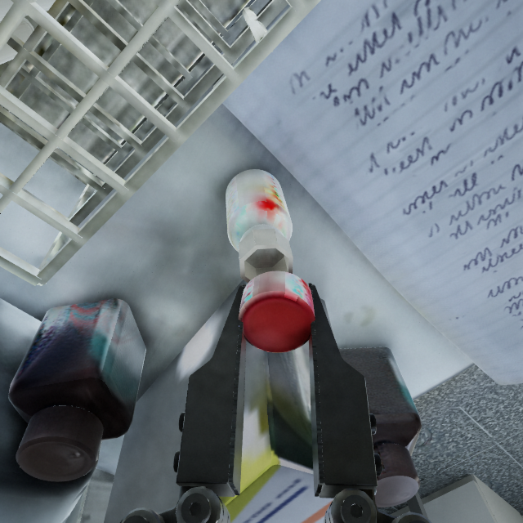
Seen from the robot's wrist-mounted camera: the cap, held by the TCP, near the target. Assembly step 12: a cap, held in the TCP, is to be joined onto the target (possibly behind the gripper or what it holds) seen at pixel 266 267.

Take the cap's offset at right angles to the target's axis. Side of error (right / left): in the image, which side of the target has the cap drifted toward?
Right

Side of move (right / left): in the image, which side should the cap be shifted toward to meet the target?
Left

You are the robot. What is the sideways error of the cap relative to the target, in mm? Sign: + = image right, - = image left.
+1.5 mm

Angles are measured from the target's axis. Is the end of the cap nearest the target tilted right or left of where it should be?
right

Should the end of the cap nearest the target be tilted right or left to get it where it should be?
left

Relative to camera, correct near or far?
Near

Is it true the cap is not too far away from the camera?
No

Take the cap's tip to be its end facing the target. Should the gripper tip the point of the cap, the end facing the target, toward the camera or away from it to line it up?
Toward the camera
